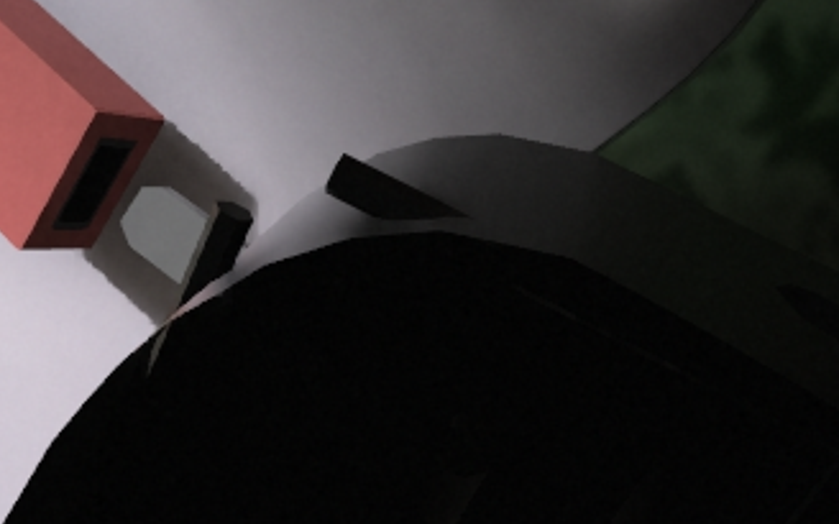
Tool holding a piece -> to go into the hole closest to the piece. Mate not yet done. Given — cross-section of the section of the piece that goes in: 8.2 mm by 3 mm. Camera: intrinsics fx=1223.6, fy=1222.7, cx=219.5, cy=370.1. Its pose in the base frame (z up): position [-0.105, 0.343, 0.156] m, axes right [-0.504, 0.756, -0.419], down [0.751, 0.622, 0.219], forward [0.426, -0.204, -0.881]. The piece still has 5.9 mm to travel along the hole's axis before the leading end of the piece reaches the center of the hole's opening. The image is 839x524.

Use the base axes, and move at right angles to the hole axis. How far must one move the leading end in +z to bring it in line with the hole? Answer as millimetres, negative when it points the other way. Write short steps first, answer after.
Move down in the image ≈ 1.6 mm, along [0.91, -0.08, 0.41]
Move away from the camera ≈ 0.2 mm, along [0.42, 0.18, -0.89]
z: 1.6 × 0.41 + 0.2 × -0.89 = 0.5 mm
So: 0.5

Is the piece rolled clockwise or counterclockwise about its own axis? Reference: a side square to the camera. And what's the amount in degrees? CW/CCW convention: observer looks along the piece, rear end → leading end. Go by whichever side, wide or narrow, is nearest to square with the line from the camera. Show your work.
Across its leading end, its midline runs from (121, 228) to (147, 180)
Square to the camera, that would run from (117, 227) to (150, 181)
So it's rolled about 18° counterclockwise
So: Counterclockwise, 18°

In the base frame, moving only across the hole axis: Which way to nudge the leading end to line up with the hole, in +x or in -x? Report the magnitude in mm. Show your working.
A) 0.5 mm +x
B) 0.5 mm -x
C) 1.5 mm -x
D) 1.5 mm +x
Move down in the image ≈ 1.6 mm, along [0.91, -0.08, 0.41]
Move away from the camera ≈ 0.2 mm, along [0.42, 0.18, -0.89]
x: 1.6 × 0.91 + 0.2 × 0.42 = 1.5 mm
So: D

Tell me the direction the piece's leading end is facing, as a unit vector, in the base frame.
[0.07, -0.99, -0.09]

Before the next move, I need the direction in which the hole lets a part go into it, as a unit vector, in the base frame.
[0.00, -0.98, -0.20]

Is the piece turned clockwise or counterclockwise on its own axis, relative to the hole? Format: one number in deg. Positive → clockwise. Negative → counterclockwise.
4

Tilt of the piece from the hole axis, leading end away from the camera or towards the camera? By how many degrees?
Towards, 4°

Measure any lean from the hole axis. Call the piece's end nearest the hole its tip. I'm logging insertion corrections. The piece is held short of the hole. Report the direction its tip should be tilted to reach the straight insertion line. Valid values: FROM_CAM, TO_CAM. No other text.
FROM_CAM

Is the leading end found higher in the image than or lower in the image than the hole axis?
Higher

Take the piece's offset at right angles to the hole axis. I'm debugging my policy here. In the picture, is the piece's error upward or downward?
Upward
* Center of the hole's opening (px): (93, 185)
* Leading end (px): (133, 204)
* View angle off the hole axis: 58°
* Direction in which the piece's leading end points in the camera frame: [-0.75, -0.59, 0.31]
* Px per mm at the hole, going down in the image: 8.4
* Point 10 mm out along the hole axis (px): (147, 236)
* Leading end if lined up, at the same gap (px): (125, 215)
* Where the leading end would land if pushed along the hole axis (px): (102, 174)
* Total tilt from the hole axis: 7°
